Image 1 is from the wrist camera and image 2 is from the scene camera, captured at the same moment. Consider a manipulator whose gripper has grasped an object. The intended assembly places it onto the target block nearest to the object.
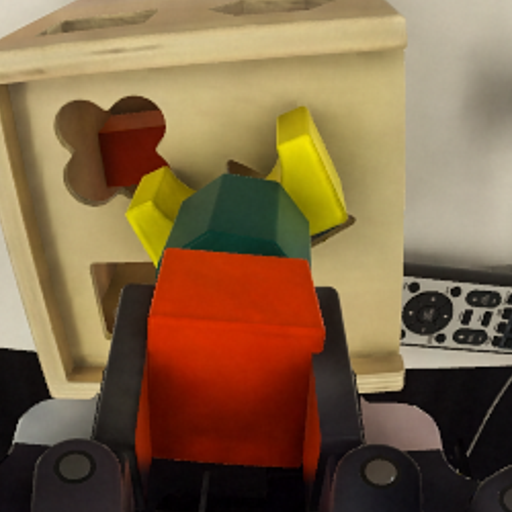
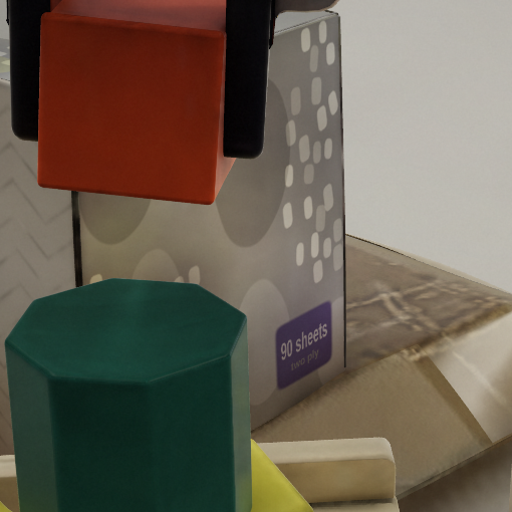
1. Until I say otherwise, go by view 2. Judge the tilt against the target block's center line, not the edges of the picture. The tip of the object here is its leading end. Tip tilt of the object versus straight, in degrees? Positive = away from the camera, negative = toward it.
-6°
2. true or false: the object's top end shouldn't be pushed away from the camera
true
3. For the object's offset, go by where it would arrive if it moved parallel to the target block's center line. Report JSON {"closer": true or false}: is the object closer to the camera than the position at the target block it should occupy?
{"closer": false}
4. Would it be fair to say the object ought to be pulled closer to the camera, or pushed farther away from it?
pulled
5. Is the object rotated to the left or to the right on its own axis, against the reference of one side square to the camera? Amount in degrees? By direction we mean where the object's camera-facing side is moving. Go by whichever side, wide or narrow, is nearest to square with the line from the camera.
Left, 10 deg
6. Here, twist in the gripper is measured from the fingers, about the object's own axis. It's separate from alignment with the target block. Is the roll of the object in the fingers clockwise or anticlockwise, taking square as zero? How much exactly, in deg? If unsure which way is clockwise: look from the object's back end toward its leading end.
Clockwise, 4 deg
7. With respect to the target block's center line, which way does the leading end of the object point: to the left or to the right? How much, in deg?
Left, 5 deg
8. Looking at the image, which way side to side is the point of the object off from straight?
Left
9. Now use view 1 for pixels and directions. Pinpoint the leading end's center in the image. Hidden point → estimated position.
(230, 318)
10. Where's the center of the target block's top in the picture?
(229, 305)
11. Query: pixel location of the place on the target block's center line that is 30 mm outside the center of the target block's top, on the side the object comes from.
(218, 385)
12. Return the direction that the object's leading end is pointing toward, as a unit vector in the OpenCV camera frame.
[0.01, -0.27, 0.96]
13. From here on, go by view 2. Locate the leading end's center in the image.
(141, 173)
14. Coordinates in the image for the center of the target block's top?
(127, 324)
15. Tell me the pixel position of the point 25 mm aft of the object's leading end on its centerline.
(148, 28)
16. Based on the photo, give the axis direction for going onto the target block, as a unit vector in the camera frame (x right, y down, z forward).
[-0.06, 0.90, 0.43]
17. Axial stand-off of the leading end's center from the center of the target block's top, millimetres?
22.7 mm
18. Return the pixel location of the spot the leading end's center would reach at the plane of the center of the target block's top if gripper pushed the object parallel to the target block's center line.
(146, 293)
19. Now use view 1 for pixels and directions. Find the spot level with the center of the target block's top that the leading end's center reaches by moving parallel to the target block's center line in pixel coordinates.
(237, 263)
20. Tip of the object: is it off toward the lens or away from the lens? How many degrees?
Away from the lens, 6°
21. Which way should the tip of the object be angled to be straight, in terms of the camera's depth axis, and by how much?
Toward the camera, 6°
